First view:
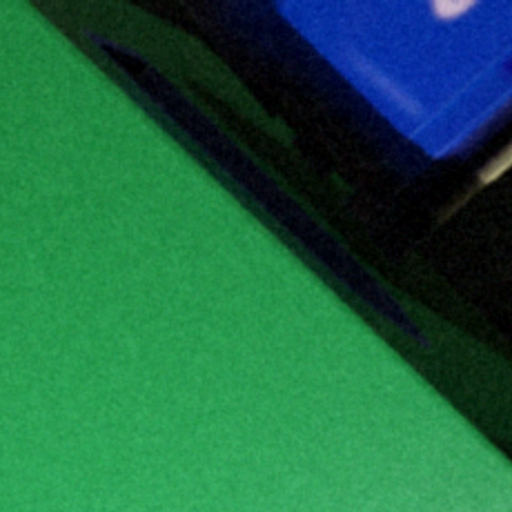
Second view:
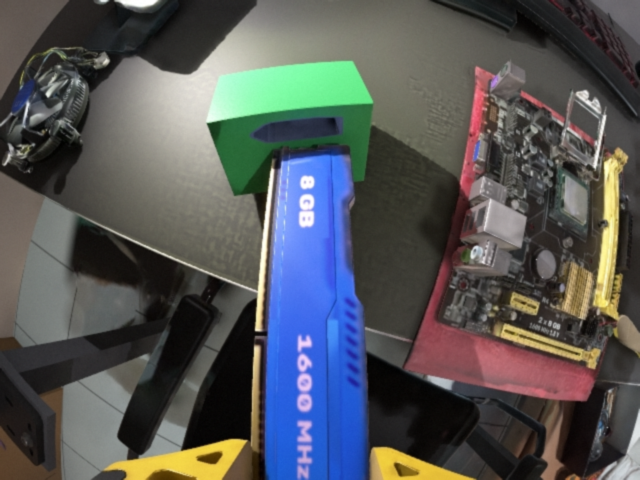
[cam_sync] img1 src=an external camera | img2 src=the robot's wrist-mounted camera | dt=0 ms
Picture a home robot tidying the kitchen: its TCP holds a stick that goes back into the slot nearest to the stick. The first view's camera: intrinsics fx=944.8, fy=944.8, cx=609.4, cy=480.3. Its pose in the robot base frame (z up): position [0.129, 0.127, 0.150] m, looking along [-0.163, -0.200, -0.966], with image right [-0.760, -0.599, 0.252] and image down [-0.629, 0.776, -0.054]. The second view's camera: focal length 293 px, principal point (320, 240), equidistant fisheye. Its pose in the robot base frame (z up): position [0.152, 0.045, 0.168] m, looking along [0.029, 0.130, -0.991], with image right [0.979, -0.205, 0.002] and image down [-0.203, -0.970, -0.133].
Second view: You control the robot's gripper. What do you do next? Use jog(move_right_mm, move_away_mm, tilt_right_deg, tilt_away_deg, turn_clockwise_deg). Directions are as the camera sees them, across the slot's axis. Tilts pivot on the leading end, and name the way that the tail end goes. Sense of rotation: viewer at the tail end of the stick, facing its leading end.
jog(-5.2, -8.7, 7, -1, 0)
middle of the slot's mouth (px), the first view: (273, 197)
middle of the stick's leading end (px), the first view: (288, 137)
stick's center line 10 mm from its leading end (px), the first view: (360, 71)
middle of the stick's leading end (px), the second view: (311, 148)
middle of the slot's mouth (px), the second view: (296, 129)
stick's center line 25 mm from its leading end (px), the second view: (310, 192)
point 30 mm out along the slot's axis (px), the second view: (302, 180)
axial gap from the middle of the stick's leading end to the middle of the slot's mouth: 3.7 mm
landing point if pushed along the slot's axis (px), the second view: (310, 143)
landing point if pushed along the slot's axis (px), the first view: (265, 164)
